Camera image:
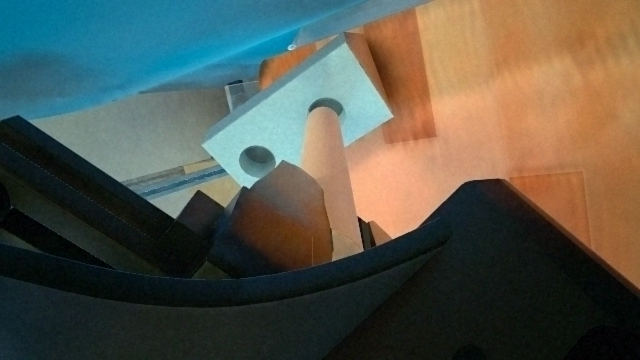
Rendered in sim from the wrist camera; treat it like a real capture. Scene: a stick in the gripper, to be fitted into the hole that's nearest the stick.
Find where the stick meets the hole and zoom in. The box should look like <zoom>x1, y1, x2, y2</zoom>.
<zoom>250, 70, 400, 220</zoom>
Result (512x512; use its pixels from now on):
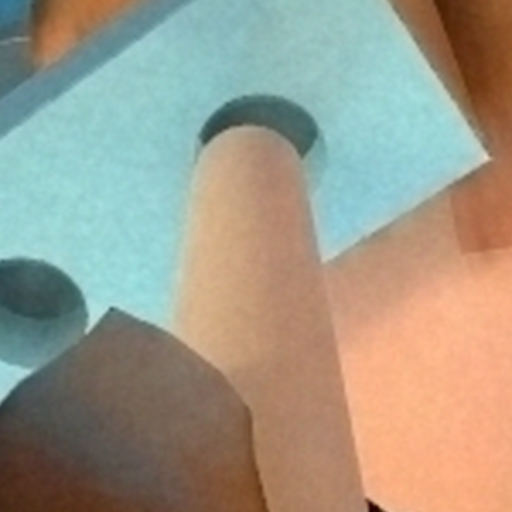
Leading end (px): [249, 180]
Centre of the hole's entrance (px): [260, 157]
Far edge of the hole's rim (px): [264, 218]
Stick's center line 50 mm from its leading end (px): [254, 298]
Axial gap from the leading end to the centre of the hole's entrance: 12.0 mm
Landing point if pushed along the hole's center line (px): [247, 146]
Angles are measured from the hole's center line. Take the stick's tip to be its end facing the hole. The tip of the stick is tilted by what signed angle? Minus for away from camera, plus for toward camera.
-9.7°
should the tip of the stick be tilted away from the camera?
no
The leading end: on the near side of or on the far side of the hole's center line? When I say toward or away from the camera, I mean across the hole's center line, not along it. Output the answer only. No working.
Near side
